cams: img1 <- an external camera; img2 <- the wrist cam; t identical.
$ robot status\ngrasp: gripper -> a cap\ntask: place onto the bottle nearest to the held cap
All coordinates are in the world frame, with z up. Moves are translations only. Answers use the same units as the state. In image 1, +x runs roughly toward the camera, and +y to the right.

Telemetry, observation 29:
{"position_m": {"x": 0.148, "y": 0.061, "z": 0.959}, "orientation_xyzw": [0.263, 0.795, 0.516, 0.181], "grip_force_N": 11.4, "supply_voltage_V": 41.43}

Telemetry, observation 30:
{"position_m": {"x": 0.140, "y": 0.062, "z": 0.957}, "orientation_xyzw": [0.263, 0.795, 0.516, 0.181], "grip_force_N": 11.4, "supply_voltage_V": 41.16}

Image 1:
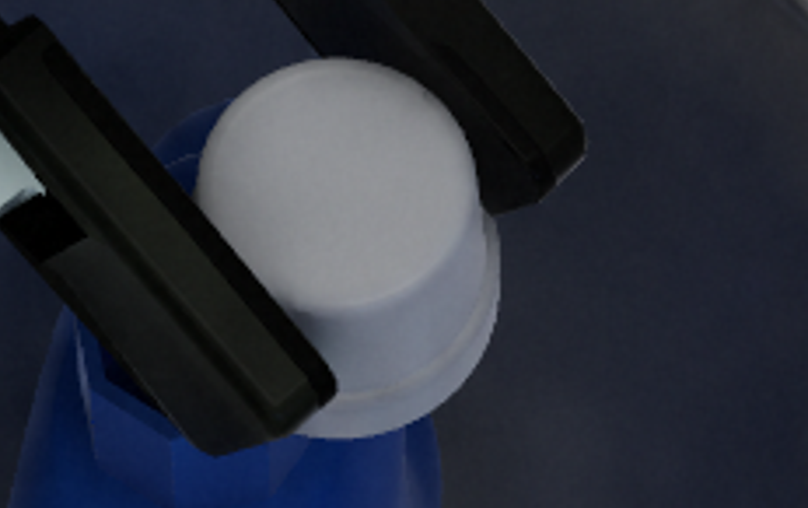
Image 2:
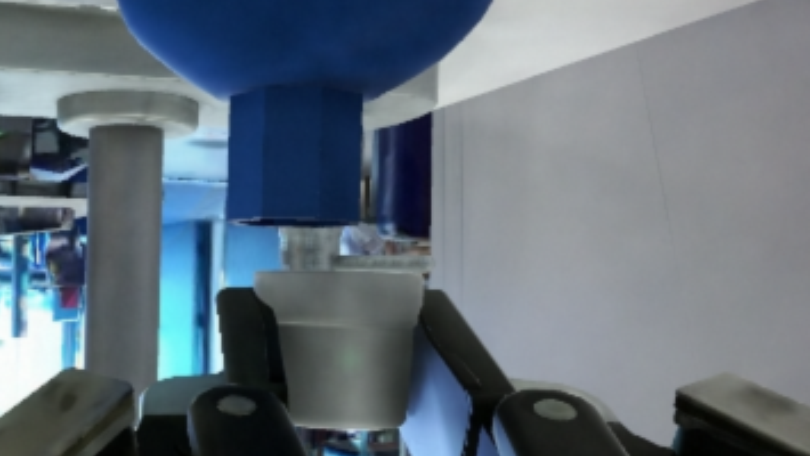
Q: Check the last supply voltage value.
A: 41.16 V
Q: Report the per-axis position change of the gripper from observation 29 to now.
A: {"x": -0.008, "y": 0.001, "z": -0.002}
